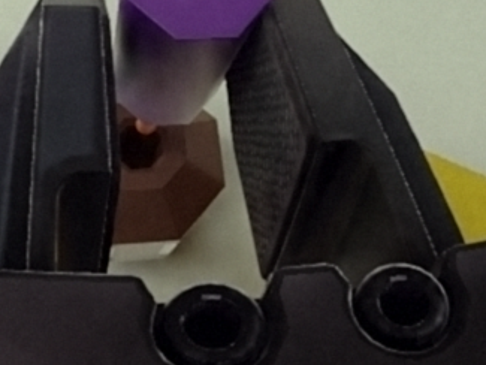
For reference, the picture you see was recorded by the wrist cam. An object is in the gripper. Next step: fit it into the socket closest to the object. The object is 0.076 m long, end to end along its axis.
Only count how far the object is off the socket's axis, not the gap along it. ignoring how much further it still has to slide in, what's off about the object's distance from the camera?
it's too far
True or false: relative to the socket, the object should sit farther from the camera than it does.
False
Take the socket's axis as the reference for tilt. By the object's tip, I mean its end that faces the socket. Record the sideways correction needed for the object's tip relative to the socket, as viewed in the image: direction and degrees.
Right, 2°
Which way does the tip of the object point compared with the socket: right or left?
Left
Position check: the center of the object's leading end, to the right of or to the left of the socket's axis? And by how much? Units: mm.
0 mm
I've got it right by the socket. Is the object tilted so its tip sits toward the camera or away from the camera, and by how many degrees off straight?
Tip away from the camera, 4°
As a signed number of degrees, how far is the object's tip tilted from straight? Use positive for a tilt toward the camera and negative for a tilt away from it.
-4°
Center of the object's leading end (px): (145, 126)
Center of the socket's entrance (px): (139, 144)
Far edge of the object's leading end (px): (147, 117)
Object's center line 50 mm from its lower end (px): (173, 47)
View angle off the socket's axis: 18°
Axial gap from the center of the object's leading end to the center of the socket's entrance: 7 mm
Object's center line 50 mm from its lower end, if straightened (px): (169, 24)
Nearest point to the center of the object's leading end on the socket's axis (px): (141, 135)
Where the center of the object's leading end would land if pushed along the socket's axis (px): (143, 136)
